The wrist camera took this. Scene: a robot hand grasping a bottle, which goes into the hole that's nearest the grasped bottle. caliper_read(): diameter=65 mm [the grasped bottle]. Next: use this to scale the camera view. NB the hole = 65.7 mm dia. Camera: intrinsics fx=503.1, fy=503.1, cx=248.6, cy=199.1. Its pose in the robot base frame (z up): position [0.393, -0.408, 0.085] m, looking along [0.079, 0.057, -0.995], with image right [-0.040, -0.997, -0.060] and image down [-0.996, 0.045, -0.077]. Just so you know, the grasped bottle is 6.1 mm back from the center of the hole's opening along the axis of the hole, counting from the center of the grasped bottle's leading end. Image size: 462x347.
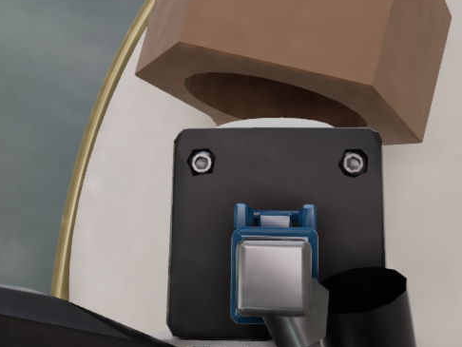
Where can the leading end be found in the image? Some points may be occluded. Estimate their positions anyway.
(273, 132)

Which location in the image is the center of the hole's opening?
(274, 109)

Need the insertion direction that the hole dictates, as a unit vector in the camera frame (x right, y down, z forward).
[0.25, -0.97, 0.06]

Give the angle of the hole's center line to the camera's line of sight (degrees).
76°

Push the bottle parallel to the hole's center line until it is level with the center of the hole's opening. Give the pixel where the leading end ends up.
(277, 117)

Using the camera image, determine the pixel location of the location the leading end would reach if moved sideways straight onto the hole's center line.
(270, 125)

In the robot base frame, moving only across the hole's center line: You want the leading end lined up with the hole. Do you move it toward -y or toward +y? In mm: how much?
+y, 1.0 mm

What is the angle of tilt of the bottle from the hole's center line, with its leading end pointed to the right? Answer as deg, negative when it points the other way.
-14

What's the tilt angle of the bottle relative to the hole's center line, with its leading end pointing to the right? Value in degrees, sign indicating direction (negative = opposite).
-14

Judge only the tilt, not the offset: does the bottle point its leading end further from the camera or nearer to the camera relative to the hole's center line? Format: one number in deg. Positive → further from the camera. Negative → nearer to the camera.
1

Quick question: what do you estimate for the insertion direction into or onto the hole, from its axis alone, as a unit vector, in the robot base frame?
[0.96, -0.29, 0.00]

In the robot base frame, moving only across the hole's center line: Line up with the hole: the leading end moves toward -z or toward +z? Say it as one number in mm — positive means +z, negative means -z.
10.6

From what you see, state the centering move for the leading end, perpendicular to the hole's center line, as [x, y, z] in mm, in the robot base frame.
[0.3, 1.0, 10.6]

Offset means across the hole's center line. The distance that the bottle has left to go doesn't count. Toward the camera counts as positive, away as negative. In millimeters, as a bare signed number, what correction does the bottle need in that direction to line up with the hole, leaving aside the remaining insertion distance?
10.5

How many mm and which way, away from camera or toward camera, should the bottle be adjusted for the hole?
10.5 mm toward the camera.
